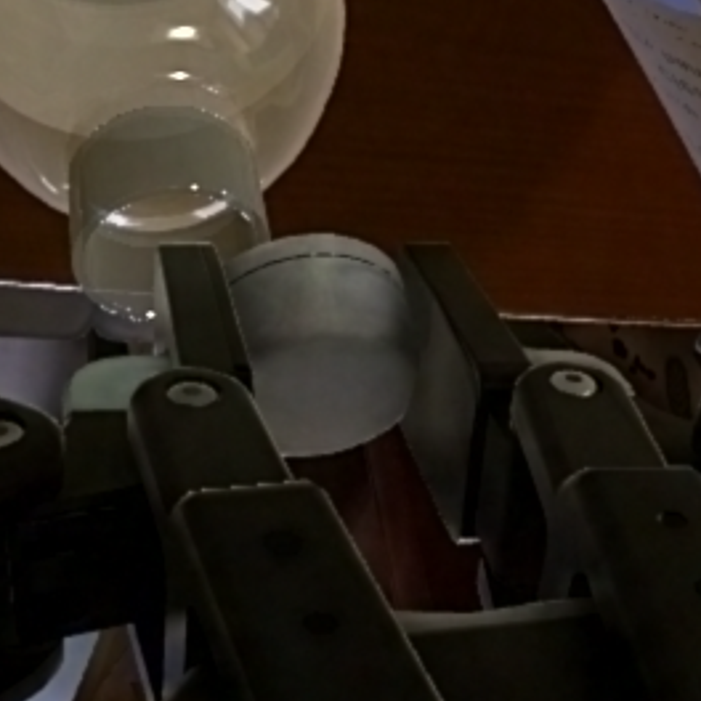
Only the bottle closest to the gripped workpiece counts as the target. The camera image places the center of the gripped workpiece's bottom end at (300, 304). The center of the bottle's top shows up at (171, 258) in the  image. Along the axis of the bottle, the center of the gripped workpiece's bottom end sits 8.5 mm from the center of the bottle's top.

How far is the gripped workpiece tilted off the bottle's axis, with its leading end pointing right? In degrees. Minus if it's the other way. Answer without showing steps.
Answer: 0
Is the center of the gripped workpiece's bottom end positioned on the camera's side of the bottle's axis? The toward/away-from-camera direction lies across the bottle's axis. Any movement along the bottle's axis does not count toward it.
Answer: No
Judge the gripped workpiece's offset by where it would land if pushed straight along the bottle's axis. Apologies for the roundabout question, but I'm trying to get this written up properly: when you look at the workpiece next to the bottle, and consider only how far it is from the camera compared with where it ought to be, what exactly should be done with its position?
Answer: Move it closer to the camera
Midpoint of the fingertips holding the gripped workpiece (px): (300, 307)
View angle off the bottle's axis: 47 degrees
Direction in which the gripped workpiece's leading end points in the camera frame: [-0.06, -0.68, 0.73]
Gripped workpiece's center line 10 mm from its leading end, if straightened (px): (312, 365)
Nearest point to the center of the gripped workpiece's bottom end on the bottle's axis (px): (177, 307)
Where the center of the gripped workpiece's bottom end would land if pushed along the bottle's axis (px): (290, 256)
